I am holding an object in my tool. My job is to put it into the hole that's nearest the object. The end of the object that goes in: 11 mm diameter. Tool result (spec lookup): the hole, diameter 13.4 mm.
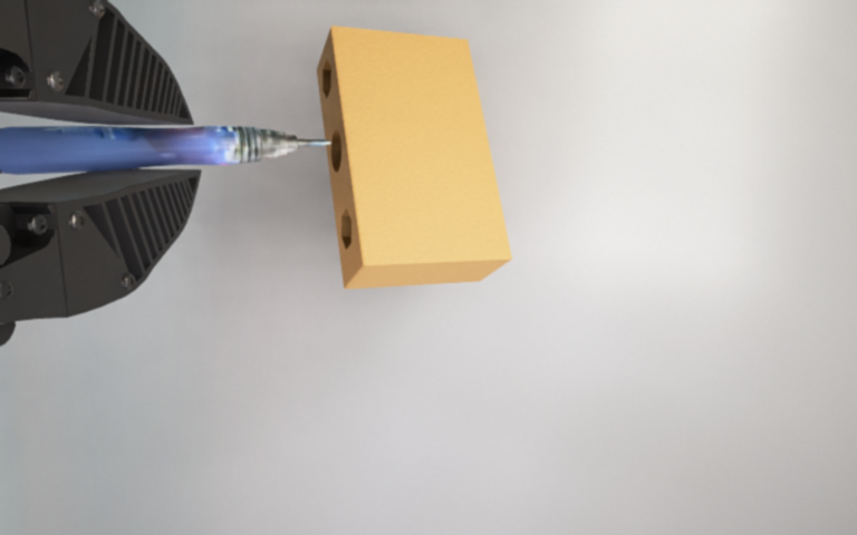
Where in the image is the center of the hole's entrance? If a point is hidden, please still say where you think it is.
(336, 151)

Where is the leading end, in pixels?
(331, 142)

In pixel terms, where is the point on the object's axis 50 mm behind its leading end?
(157, 147)

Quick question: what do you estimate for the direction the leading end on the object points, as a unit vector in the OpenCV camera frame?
[0.91, -0.11, 0.41]

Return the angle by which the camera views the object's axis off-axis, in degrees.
74°

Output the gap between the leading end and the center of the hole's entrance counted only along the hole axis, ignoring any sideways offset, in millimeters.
3.4 mm

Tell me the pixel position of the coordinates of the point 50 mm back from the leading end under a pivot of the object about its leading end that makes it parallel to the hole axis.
(156, 137)

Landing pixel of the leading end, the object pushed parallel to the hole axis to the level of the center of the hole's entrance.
(341, 142)

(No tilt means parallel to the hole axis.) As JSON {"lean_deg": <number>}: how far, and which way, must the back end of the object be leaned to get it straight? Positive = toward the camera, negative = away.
{"lean_deg": -3}

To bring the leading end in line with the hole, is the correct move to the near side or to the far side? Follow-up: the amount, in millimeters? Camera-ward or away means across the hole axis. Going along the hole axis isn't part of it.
far side, 7.2 mm

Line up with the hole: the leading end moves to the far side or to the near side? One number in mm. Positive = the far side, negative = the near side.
+7.2

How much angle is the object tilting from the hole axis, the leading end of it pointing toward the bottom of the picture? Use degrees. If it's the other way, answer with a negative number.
-3

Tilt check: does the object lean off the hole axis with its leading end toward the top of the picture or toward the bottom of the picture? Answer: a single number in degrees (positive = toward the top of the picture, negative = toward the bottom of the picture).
+3
